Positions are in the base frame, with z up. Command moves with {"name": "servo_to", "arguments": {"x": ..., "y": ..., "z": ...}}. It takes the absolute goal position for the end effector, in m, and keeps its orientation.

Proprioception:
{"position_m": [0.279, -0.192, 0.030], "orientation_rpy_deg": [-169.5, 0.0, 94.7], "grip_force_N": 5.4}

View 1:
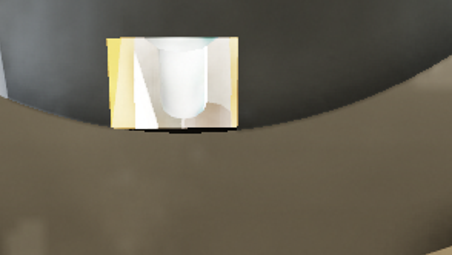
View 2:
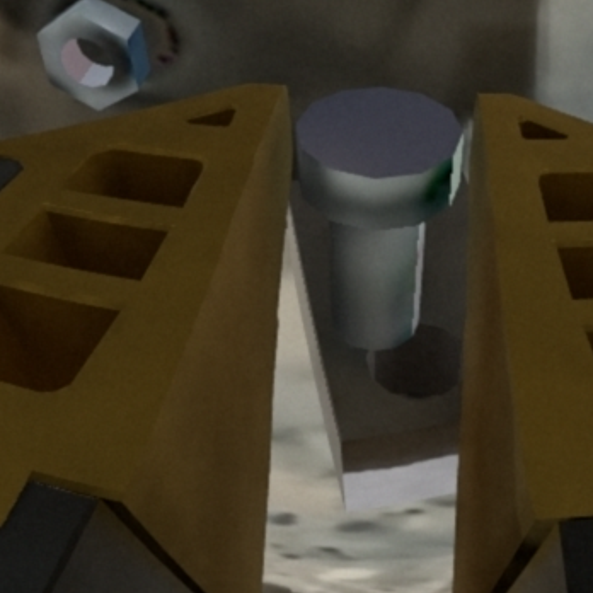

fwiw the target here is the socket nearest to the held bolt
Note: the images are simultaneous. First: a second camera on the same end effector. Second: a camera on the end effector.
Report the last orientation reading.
[-169.5, 0.0, 94.7]
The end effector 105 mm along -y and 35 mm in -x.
{"name": "servo_to", "arguments": {"x": 0.244, "y": -0.297, "z": 0.030}}
